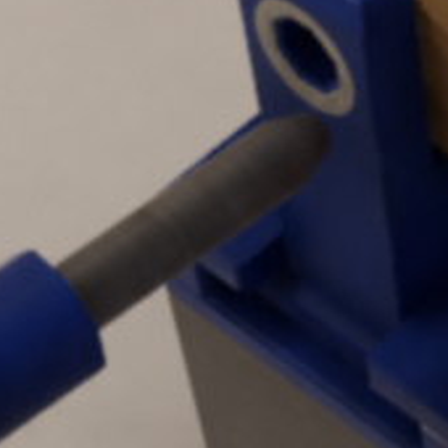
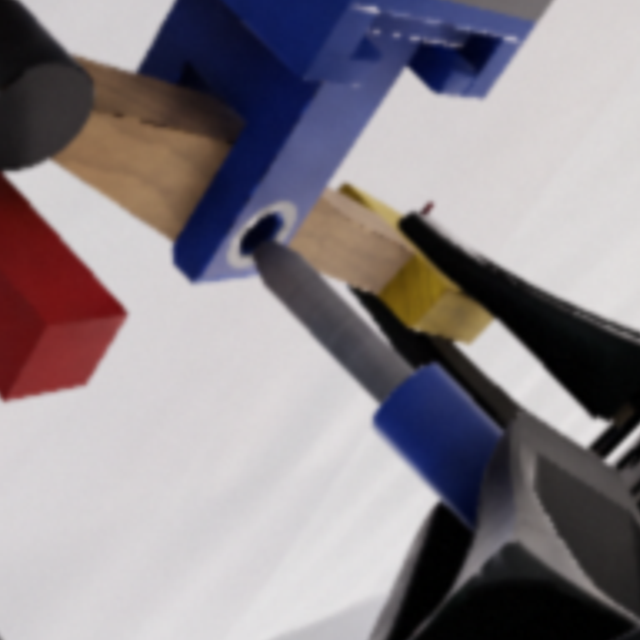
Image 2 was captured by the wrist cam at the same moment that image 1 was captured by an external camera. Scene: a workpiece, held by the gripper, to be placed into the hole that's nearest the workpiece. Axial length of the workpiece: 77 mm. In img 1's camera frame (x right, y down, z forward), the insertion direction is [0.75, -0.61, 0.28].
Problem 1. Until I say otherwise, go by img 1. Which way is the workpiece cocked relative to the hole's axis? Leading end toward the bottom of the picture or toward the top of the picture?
down

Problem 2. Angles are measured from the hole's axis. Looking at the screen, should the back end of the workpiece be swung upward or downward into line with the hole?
downward

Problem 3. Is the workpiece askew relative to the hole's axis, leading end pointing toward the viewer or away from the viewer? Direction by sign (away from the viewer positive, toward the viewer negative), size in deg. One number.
0

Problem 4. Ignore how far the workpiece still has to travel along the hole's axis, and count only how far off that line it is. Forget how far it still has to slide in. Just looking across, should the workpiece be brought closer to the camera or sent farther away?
farther away

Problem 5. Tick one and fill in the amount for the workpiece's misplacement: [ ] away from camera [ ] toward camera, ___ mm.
Toward camera, 3 mm

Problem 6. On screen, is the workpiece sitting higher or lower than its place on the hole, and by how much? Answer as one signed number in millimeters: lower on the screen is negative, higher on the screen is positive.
-7 mm

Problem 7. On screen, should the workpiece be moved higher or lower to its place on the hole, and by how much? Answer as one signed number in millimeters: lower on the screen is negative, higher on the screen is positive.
+7 mm
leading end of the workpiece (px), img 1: (319, 129)
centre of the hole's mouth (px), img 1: (304, 56)
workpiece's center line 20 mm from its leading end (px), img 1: (171, 232)
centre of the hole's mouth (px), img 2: (261, 234)
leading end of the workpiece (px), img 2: (261, 248)
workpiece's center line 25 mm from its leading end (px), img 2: (364, 354)
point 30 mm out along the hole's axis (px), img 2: (378, 354)
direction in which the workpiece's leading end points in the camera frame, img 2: [-0.70, -0.71, 0.09]
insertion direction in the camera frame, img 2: [-0.70, -0.70, 0.16]
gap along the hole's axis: 5 mm
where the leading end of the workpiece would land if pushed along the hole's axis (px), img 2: (241, 227)
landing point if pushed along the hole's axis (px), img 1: (354, 101)
